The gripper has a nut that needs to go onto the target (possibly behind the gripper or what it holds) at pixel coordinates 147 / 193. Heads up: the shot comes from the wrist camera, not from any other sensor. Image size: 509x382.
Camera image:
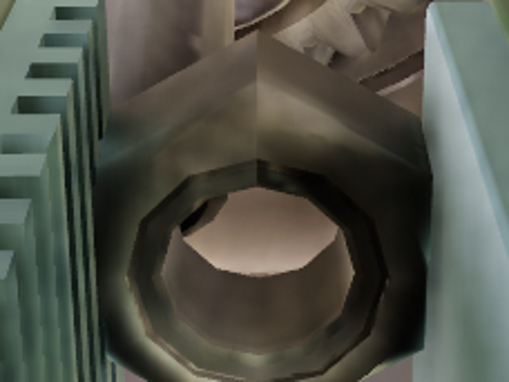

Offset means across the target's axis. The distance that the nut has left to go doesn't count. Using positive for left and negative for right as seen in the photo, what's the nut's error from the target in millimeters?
-6 mm
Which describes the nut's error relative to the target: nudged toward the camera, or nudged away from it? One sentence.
It's nudged toward the camera.
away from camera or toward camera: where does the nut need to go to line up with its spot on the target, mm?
away from camera, 2 mm
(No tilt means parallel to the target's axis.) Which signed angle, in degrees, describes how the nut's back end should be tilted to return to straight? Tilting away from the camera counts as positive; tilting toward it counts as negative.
+12°
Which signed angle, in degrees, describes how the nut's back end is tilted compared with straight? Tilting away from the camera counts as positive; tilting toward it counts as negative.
-12°
